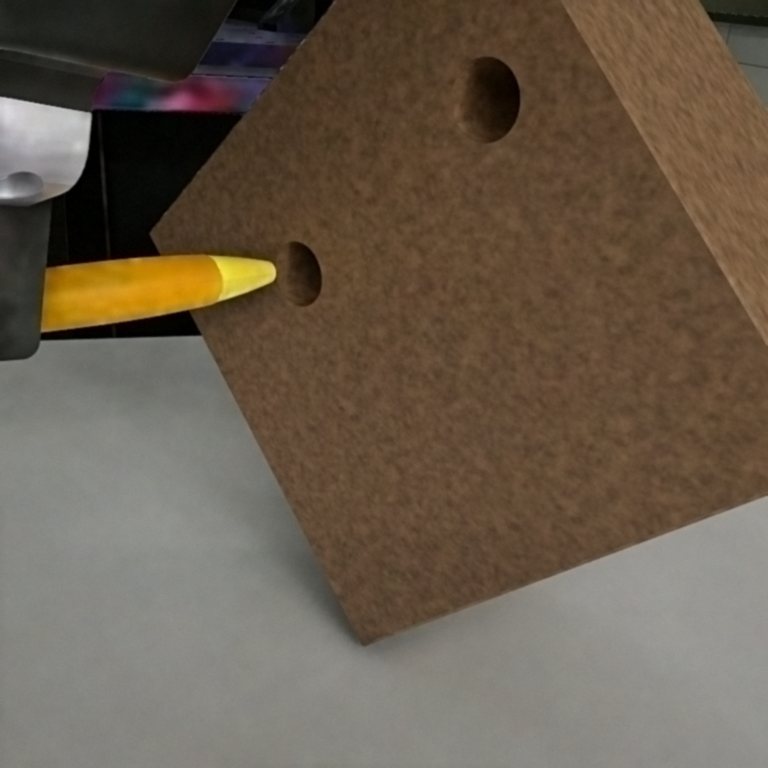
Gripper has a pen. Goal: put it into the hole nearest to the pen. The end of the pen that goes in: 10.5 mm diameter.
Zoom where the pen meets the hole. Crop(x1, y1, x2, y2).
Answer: crop(60, 120, 360, 420)
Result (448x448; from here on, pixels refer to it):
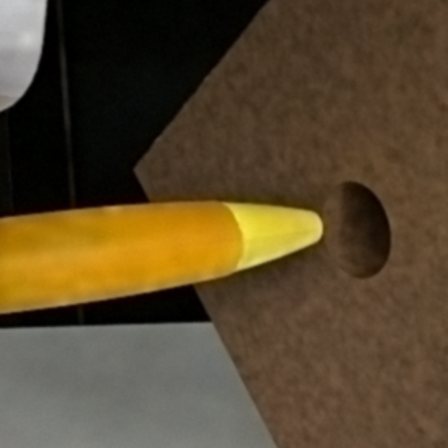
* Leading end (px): x=313, y=226
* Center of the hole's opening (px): x=355, y=230
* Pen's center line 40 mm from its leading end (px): x=44, y=260
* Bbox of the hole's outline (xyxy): [322, 181, 390, 278]
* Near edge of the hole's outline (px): x=389, y=222
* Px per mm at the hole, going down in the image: 7.7
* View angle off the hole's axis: 47°
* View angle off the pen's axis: 49°
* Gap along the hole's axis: 2.8 mm
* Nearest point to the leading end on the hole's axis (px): x=340, y=234
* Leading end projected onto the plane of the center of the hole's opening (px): x=328, y=223

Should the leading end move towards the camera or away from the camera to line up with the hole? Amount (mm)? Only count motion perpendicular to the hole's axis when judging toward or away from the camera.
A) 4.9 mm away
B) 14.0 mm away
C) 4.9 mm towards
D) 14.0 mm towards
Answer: C

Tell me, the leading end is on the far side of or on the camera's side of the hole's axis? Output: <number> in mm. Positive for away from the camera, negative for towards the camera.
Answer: 4.9

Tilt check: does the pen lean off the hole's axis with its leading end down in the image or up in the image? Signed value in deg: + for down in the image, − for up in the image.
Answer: 4
